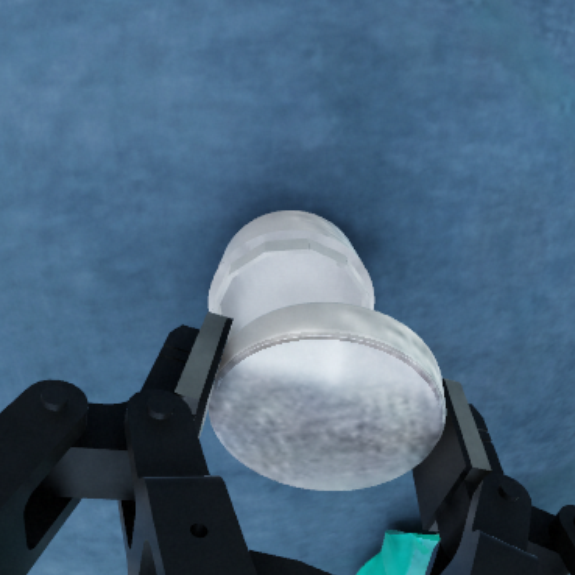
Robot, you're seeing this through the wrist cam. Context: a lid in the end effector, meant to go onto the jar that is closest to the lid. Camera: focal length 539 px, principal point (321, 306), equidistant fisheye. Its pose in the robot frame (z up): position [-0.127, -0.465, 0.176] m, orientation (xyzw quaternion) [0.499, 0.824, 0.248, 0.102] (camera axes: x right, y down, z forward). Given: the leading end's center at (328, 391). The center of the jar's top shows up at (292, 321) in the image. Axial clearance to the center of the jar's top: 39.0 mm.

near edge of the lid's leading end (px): (319, 299)
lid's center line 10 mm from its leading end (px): (326, 421)
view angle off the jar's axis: 32°
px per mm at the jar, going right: 3.2
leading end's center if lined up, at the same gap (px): (298, 403)
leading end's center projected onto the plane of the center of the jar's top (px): (316, 310)

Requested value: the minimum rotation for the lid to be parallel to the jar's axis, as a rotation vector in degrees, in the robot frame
[-4, -9, 0]

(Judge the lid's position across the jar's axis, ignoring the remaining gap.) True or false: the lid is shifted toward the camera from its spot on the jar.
True

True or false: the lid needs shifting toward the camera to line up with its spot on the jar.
False

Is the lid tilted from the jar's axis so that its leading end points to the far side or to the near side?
near side

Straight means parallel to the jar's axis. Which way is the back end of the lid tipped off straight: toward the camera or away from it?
The back end is tipped away from the camera.

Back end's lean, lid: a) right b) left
b

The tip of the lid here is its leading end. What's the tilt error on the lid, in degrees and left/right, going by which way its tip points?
8° right

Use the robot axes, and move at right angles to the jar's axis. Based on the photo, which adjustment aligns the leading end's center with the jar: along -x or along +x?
+x

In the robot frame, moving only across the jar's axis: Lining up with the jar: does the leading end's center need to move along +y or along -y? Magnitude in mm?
4.7 mm -y

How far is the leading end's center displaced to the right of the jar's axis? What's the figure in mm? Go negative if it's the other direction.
7.7

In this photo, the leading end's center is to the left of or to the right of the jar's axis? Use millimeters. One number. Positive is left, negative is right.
-7.7

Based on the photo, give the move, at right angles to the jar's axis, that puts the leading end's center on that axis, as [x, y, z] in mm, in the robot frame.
[6.9, -4.7, 0.0]
